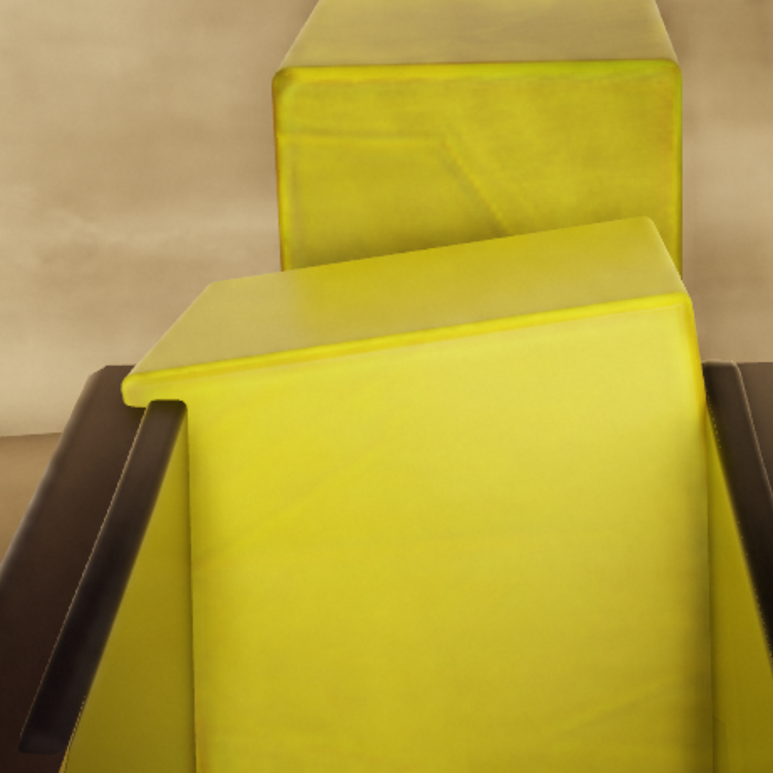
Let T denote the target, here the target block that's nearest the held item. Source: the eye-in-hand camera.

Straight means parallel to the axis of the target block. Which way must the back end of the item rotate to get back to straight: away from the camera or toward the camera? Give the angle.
Away from the camera, 8°
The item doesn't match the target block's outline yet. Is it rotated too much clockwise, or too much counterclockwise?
It's rotated too much counterclockwise.
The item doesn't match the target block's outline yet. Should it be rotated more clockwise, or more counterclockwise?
It should be rotated more clockwise.
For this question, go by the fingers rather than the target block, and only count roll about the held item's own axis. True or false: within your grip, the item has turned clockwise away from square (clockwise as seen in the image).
False
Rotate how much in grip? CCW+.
-9°
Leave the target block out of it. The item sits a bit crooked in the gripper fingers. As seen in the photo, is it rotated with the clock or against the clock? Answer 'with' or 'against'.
against
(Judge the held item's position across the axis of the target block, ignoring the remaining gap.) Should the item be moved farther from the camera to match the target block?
No
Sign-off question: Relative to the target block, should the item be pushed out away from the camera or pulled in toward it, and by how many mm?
In toward the camera, 9 mm
